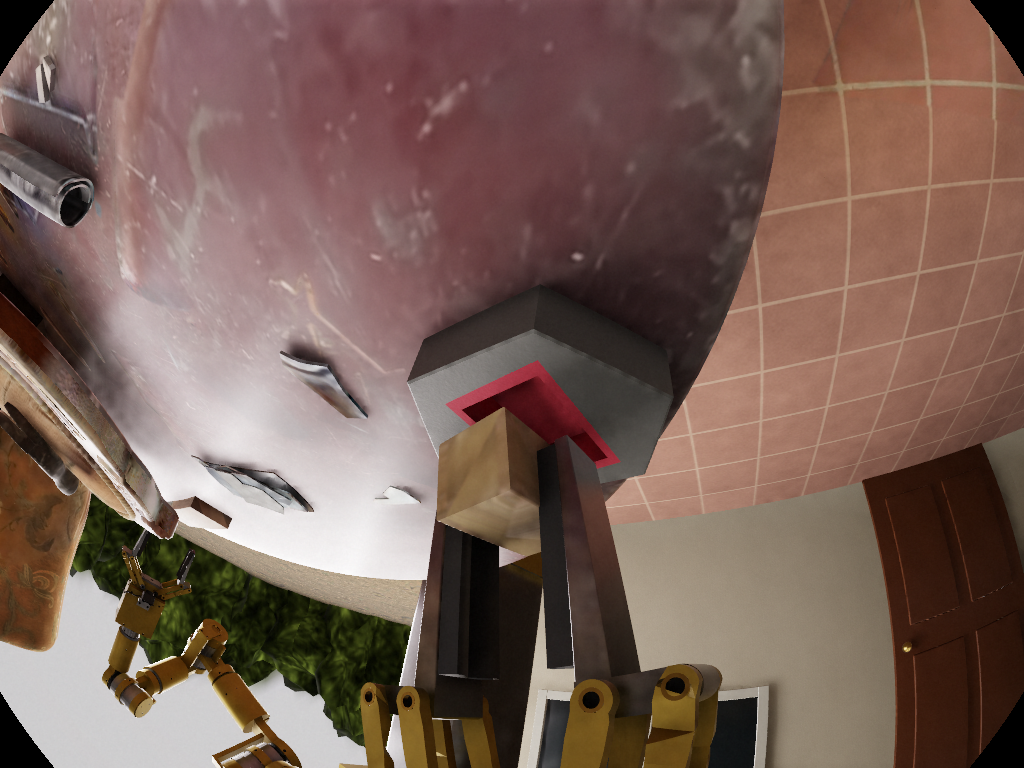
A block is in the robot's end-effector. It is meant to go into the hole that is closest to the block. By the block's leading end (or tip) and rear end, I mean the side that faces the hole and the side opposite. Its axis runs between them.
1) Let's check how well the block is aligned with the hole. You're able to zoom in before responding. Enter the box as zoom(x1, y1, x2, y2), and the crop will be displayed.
zoom(410, 280, 750, 620)
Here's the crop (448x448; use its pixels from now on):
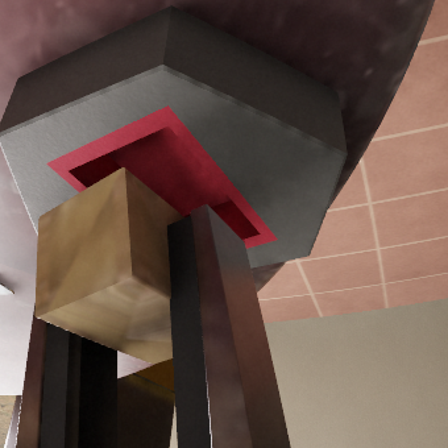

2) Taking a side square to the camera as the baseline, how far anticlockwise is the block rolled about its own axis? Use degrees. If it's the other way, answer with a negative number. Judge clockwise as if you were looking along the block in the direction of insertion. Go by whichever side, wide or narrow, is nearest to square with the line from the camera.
32

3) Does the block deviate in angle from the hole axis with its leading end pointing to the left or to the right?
left

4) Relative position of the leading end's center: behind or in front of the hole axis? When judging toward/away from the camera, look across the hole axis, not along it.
in front

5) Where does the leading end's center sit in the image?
(136, 233)

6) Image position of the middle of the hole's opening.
(169, 204)

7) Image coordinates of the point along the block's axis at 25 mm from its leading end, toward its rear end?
(142, 317)

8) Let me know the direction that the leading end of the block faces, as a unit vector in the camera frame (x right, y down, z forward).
[-0.06, -0.75, 0.66]

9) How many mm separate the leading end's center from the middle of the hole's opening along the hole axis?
13 mm

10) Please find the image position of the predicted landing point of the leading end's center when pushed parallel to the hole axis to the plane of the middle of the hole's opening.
(142, 194)

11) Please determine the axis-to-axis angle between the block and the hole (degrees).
12°
